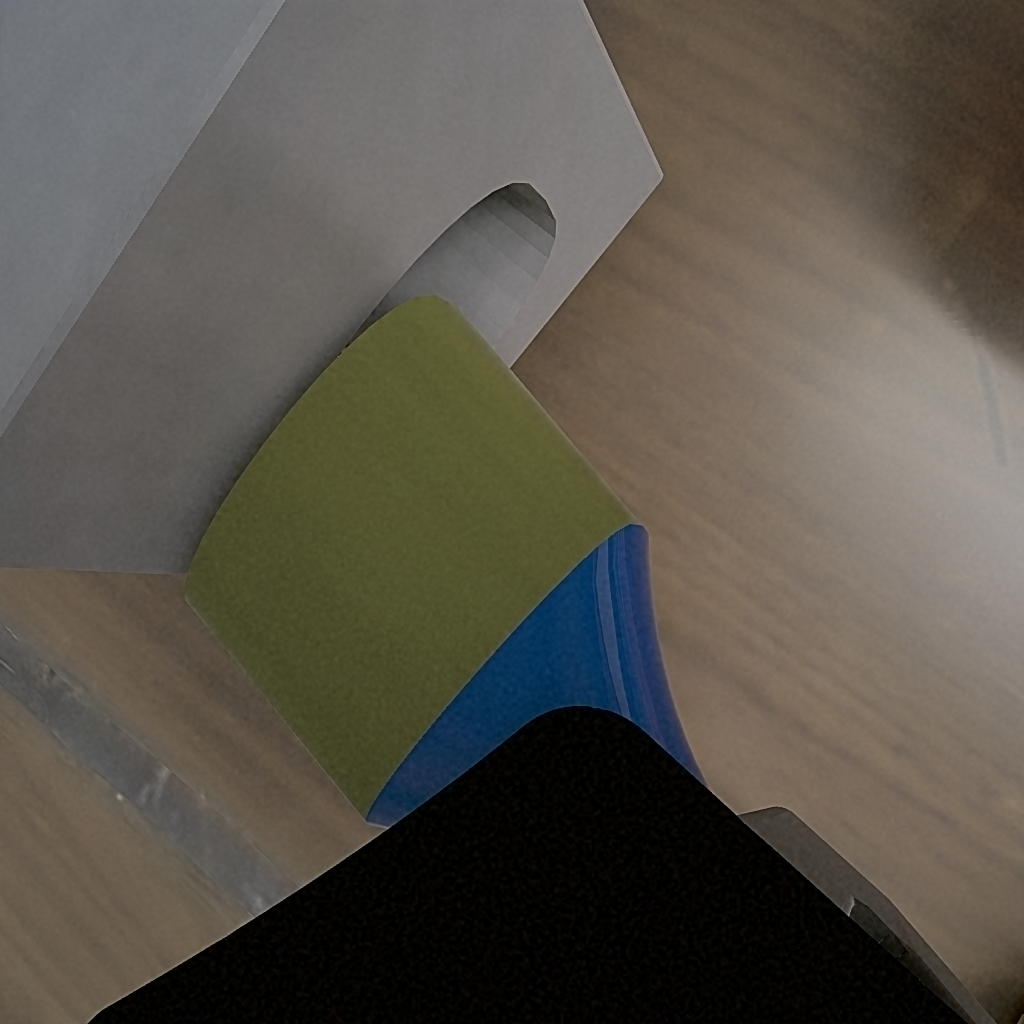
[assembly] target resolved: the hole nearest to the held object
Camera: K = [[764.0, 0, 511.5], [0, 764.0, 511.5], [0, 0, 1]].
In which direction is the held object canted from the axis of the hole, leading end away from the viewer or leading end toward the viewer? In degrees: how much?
3 degrees away

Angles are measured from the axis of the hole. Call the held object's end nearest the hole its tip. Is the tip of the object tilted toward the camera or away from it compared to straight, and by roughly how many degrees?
Away from the camera, 3°

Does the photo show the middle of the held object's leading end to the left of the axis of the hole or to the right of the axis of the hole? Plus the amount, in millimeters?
19 mm left

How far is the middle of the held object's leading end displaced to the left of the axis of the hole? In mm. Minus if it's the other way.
+19

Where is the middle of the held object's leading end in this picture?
(333,467)

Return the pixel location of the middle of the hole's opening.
(418,359)

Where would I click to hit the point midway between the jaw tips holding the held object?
(755,921)

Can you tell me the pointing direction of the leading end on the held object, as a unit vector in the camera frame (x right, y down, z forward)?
[-0.65, -0.63, 0.42]

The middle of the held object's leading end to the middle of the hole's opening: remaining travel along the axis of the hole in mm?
5 mm

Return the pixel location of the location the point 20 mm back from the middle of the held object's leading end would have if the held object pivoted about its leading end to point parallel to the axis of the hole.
(424,569)

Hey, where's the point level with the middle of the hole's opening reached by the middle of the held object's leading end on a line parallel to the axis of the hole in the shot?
(314,445)
